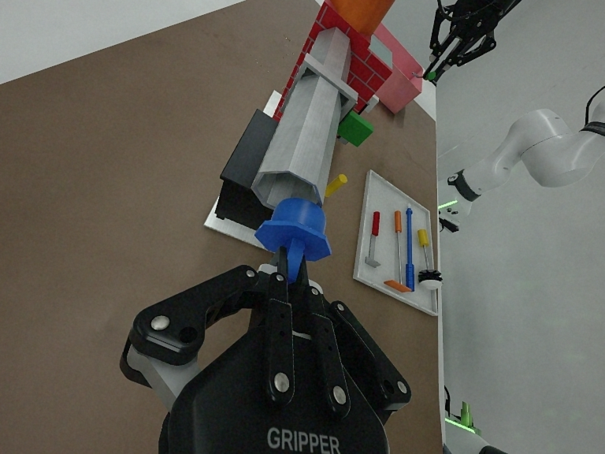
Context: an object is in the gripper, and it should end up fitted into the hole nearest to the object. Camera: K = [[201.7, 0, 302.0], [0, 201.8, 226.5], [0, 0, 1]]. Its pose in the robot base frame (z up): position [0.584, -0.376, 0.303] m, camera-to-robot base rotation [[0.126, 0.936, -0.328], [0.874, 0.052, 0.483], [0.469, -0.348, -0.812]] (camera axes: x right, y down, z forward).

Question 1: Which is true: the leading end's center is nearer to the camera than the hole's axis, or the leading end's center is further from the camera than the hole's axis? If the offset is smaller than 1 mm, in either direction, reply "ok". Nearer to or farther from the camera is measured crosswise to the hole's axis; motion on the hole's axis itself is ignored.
Further
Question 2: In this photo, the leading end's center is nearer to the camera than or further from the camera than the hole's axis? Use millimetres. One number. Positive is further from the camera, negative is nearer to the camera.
17.6
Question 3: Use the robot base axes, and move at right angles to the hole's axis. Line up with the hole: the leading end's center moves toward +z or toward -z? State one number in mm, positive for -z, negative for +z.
-11.9
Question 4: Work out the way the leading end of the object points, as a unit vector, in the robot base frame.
[-0.92, 0.39, -0.01]
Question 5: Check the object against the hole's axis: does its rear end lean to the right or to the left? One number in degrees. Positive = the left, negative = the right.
0.9
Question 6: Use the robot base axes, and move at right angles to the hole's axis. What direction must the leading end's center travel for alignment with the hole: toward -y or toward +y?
-y
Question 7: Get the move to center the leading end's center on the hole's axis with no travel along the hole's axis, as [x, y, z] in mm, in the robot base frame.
[-7.7, -19.3, 11.9]
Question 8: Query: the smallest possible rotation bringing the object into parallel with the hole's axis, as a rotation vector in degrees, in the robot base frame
[0, 1, 1]
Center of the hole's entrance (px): (286,196)
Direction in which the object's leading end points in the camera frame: [0.22, -0.84, 0.50]
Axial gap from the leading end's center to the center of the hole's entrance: 1.2 mm
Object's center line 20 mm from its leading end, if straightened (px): (296,232)
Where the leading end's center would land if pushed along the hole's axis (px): (301,212)
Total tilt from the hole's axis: 1.3 degrees
